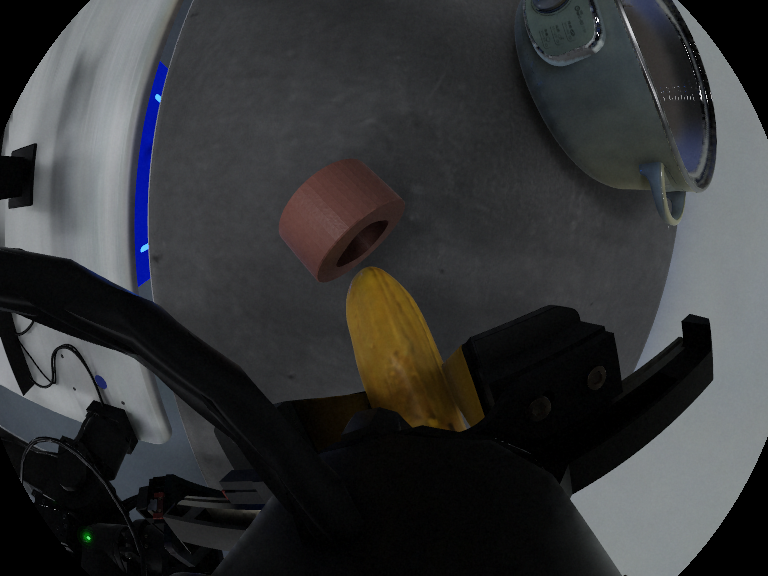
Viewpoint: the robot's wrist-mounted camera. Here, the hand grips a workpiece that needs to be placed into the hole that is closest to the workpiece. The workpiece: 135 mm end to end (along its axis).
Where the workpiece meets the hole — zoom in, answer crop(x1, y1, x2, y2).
crop(220, 190, 580, 550)
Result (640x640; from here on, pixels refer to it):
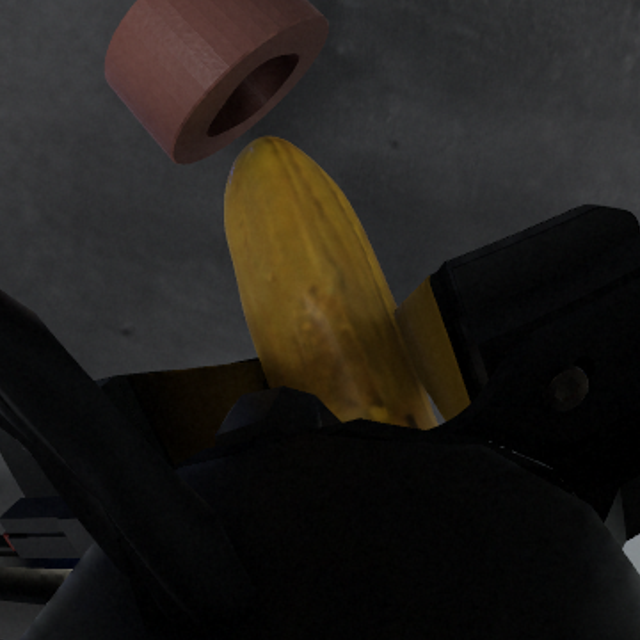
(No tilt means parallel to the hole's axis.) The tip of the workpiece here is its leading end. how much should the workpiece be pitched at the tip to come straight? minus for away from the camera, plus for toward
+10°
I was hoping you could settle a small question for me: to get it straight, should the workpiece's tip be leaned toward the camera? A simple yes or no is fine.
Yes
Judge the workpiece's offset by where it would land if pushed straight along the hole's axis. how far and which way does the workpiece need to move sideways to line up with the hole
8.3 mm right
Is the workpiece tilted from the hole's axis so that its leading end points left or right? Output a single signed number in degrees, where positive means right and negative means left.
+20
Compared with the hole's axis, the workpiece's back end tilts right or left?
left
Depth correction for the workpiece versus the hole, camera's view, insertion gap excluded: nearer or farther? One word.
farther
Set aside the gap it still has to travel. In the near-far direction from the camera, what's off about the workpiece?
It's too near the camera.
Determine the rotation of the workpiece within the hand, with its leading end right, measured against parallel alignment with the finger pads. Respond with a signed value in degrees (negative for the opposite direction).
-1
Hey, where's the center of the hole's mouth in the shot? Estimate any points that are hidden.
[253, 94]
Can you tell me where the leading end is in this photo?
[255, 140]
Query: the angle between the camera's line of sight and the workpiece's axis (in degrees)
70
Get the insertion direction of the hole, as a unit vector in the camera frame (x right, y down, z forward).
[-0.67, -0.73, 0.10]
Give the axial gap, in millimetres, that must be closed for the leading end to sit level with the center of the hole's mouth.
11.5 mm
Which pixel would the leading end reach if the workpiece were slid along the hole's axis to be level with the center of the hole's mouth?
[228, 110]
